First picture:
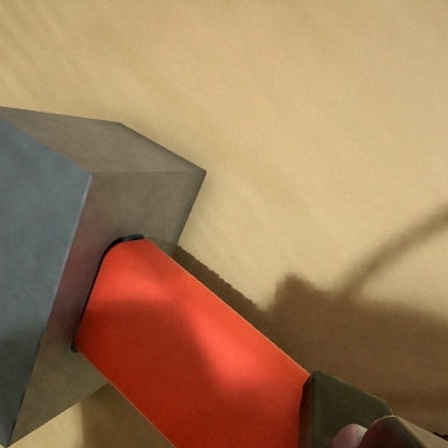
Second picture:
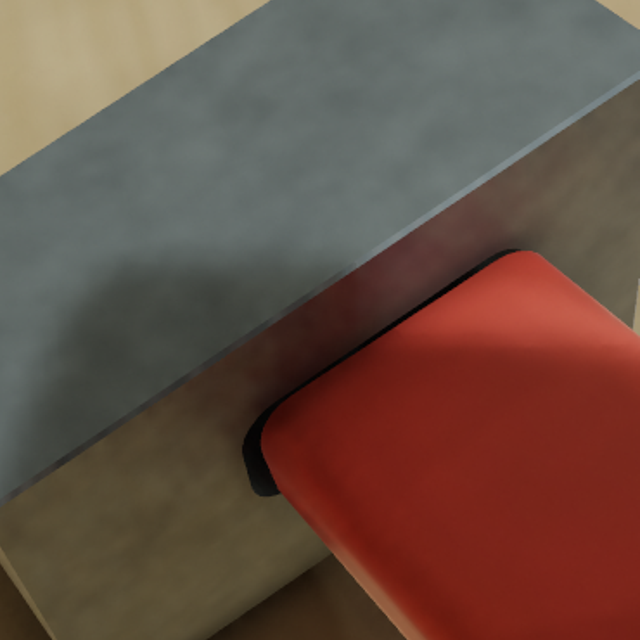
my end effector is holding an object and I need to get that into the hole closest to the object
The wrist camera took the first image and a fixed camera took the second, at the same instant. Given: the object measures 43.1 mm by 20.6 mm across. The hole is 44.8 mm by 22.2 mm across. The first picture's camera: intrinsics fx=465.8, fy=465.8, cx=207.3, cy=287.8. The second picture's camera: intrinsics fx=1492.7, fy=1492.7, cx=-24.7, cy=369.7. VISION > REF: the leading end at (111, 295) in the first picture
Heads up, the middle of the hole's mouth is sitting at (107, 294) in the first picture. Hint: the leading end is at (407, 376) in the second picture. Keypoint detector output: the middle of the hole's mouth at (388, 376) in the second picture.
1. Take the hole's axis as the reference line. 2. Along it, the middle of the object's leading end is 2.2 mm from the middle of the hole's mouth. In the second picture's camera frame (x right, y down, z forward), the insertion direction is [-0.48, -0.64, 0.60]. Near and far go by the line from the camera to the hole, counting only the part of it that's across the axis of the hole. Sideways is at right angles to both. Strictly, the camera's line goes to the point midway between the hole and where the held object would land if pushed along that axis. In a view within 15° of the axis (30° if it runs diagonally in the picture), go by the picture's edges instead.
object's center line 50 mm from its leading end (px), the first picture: (224, 398)
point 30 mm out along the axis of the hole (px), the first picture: (179, 344)
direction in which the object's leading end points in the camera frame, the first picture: [-0.72, -0.58, 0.38]
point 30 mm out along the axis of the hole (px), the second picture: (551, 540)
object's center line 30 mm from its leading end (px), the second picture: (565, 530)
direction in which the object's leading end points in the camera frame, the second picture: [-0.40, -0.58, 0.71]
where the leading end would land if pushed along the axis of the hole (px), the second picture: (396, 365)
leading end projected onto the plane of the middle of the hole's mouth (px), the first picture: (106, 291)

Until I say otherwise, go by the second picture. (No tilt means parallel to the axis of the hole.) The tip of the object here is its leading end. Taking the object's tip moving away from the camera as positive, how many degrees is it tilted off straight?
8.6°

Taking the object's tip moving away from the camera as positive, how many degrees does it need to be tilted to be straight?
-8.6°

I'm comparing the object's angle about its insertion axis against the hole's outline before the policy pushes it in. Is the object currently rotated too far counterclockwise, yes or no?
Yes.

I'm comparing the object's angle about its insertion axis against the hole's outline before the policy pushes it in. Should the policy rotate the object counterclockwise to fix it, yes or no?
No.

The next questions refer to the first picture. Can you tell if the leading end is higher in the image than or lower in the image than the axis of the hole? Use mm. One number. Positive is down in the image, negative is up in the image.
-0.5

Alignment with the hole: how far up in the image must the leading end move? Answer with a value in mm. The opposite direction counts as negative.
-0.5

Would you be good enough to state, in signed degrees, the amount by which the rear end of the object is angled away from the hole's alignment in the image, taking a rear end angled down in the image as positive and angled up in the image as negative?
+6.7°

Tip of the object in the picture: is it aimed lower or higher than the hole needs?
higher
